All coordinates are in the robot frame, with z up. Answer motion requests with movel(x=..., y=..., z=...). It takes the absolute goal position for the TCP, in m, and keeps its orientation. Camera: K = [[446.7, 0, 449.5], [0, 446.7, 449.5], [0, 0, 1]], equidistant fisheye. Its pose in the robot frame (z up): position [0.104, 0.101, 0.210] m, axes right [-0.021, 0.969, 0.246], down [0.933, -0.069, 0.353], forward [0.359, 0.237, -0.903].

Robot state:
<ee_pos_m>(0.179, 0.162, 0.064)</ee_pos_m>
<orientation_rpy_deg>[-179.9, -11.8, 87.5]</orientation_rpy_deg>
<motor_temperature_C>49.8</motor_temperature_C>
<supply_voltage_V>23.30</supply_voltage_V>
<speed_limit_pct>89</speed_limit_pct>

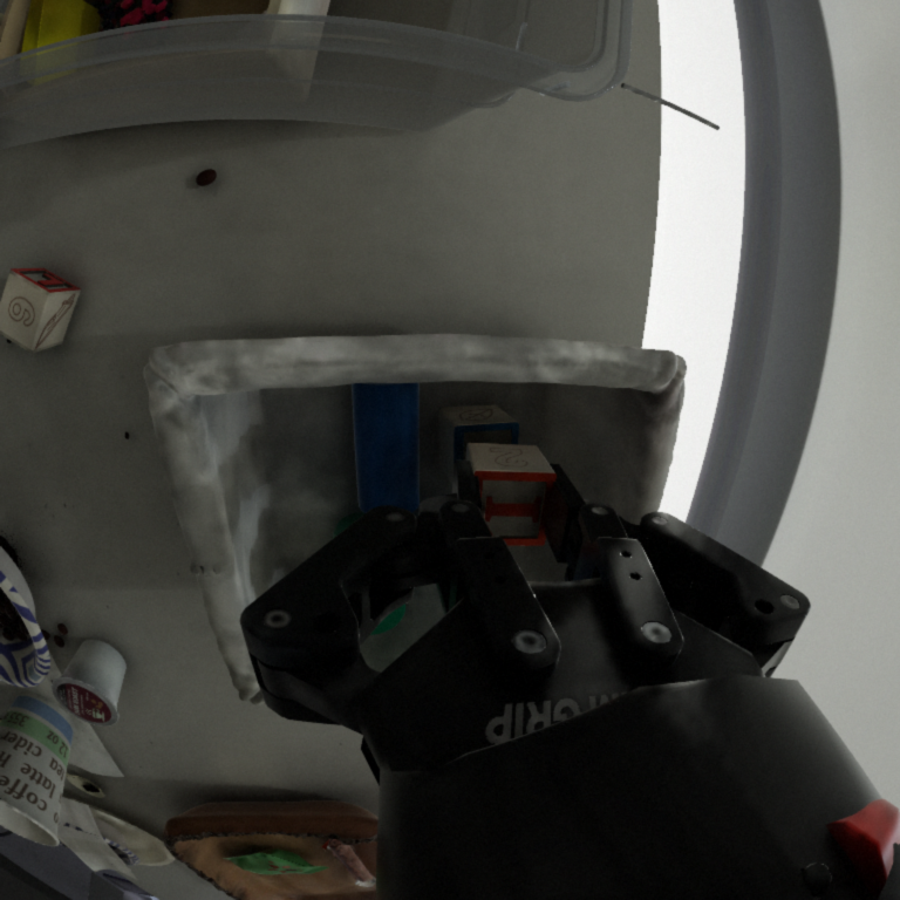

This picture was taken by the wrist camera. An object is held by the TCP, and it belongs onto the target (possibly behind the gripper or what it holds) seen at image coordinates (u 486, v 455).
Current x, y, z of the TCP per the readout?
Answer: (0.179, 0.162, 0.064)
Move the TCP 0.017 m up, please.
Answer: movel(x=0.179, y=0.162, z=0.081)
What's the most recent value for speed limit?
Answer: 89%
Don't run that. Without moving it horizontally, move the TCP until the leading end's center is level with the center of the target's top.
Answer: movel(x=0.179, y=0.162, z=0.050)
